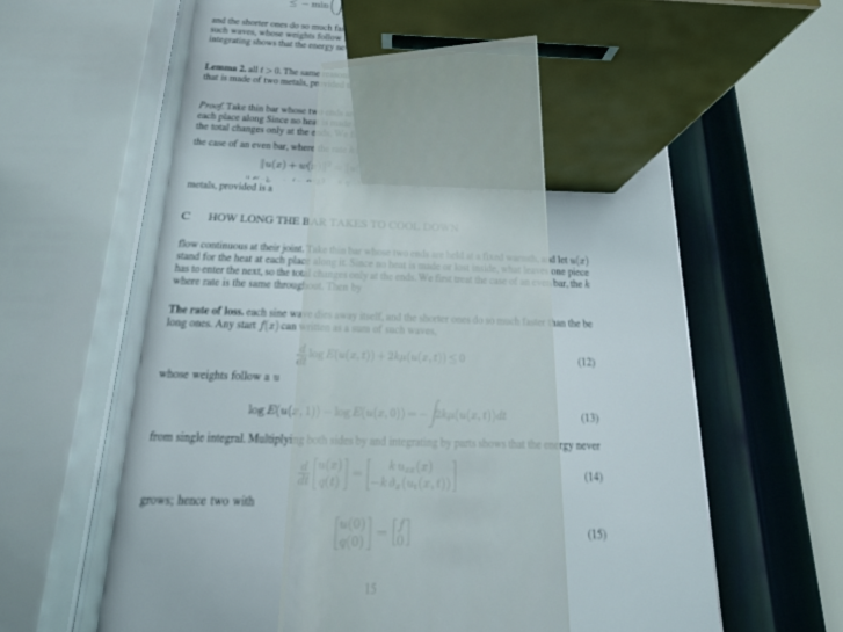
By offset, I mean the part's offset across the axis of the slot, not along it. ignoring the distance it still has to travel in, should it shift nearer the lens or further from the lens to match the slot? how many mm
further from the lens, 3.8 mm

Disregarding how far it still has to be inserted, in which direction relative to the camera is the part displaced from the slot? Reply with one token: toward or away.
toward

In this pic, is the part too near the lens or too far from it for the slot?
Too near

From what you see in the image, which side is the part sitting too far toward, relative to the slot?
The left

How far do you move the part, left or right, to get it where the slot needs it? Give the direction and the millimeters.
15.3 mm right

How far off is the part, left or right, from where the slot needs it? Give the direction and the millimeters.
15.3 mm left

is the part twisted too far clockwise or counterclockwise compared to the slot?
counterclockwise

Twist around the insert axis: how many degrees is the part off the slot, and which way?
13°, counterclockwise

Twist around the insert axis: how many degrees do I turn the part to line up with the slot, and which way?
13°, clockwise
